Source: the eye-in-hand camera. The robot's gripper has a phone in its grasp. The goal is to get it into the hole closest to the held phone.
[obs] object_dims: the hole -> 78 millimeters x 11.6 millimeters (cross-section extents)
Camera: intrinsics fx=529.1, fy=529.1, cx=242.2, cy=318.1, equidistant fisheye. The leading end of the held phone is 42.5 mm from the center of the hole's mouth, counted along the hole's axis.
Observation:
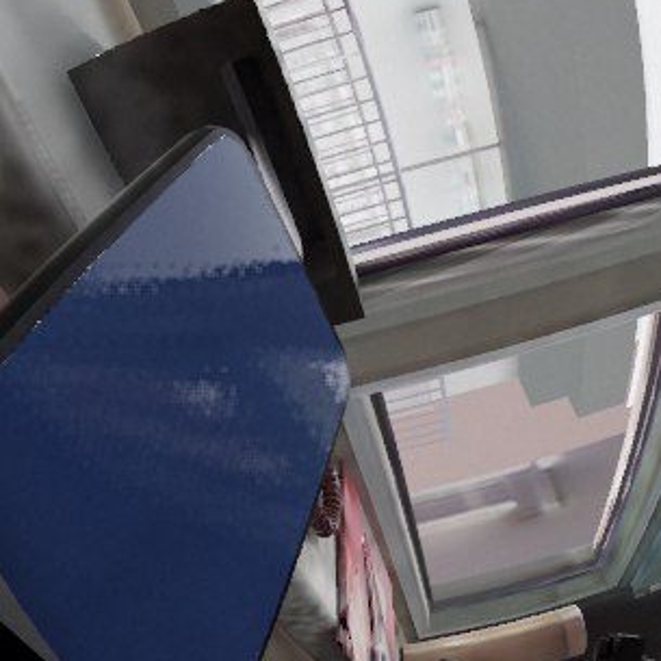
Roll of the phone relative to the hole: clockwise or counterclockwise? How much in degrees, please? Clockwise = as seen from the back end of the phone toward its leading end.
Counterclockwise, 6 degrees

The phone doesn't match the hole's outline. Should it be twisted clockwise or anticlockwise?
clockwise

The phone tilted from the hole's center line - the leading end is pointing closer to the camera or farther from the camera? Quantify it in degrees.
Closer, 3 degrees

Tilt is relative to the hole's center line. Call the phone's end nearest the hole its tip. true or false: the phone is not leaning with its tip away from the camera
true

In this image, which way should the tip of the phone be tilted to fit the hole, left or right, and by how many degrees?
Left, 17 degrees

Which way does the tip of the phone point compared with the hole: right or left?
Right

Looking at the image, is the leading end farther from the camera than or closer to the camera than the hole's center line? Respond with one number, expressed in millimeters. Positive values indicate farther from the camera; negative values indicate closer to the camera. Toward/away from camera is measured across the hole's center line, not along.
+4

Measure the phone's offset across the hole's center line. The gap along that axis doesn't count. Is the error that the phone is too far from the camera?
Yes
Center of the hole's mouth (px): [284, 178]
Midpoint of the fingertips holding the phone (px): [94, 644]
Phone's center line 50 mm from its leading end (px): [203, 427]
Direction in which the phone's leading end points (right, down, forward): [0.34, -0.62, 0.70]
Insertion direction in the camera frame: [0.06, -0.60, 0.79]
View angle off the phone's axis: 38 degrees
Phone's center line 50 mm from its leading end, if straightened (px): [290, 426]
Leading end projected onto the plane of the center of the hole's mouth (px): [286, 189]
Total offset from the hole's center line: 4 mm
